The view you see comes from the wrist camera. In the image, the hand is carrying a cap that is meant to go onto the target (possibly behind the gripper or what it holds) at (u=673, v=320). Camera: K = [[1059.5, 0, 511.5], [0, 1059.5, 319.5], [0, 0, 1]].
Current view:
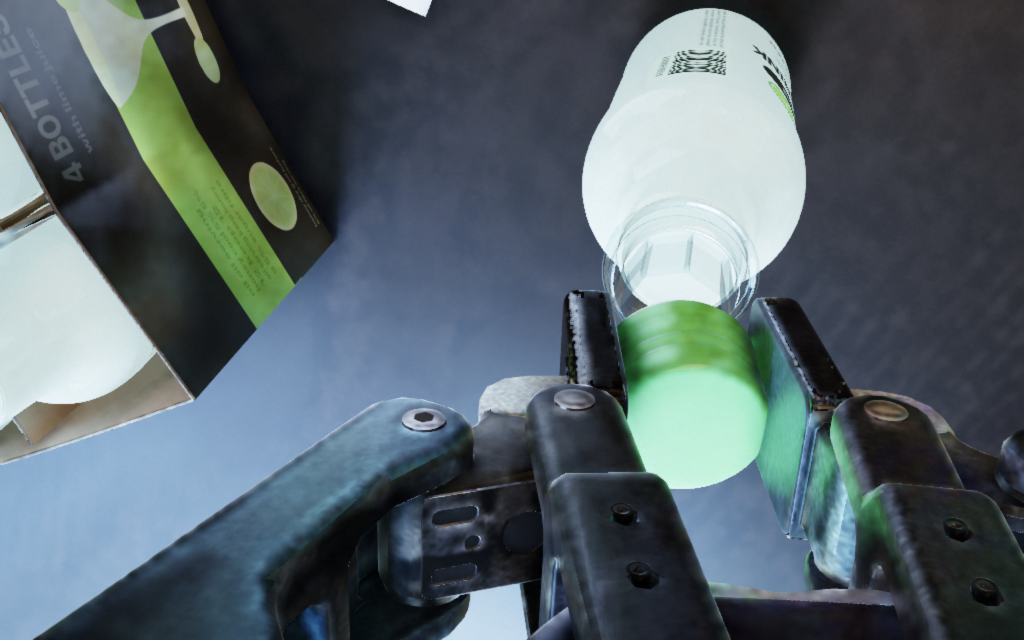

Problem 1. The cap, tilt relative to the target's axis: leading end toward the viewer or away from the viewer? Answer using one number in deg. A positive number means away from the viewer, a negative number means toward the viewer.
-7.1
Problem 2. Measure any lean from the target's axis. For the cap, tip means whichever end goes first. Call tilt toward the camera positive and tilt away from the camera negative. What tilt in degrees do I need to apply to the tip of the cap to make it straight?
-7.1°
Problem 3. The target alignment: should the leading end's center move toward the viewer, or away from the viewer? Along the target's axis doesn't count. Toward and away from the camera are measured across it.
Toward
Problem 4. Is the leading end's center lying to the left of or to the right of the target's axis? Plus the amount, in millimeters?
Right, 1.3 mm
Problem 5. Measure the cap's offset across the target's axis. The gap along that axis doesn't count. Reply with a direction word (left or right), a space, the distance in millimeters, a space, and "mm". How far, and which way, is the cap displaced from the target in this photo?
right 1.3 mm
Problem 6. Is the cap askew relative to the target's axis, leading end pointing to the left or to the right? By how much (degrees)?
Left, 10.3°
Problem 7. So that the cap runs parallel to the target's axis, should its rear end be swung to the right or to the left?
Left
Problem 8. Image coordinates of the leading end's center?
(675, 362)
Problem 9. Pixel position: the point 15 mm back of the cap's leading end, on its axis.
(685, 419)
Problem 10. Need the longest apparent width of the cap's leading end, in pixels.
157 px
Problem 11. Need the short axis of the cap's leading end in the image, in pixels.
125 px
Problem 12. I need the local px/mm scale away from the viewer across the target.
5.5
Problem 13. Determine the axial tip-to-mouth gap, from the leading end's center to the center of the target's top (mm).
3.2 mm
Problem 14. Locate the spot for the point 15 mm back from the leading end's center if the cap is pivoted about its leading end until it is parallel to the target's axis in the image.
(669, 408)
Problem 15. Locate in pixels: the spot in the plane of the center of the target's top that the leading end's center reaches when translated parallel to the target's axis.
(676, 353)
